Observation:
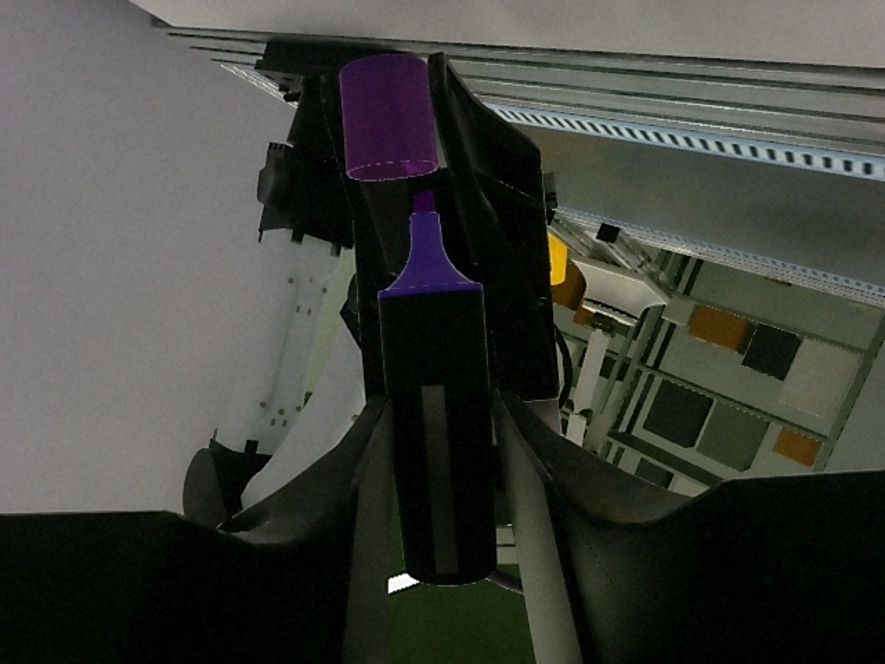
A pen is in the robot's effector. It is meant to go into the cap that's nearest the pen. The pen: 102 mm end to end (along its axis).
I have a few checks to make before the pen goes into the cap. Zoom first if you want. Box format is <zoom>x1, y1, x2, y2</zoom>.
<zoom>280, 40, 550, 310</zoom>
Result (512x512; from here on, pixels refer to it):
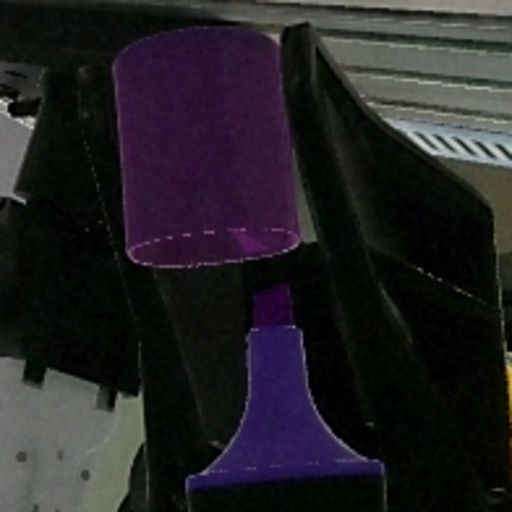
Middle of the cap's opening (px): [214, 248]
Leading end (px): [271, 284]
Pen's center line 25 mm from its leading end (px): [284, 464]
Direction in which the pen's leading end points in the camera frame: [-0.07, -1.00, 0.01]
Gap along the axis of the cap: 11 mm
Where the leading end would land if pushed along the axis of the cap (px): [264, 205]
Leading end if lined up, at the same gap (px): [220, 318]
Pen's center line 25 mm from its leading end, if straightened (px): [287, 463]
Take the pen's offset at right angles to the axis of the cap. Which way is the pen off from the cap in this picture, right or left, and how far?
Right, 8 mm
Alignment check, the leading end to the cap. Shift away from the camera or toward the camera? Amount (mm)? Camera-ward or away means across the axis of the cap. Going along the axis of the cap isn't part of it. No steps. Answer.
Away, 17 mm
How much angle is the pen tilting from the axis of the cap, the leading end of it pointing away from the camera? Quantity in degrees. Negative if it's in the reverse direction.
-1
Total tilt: 1°
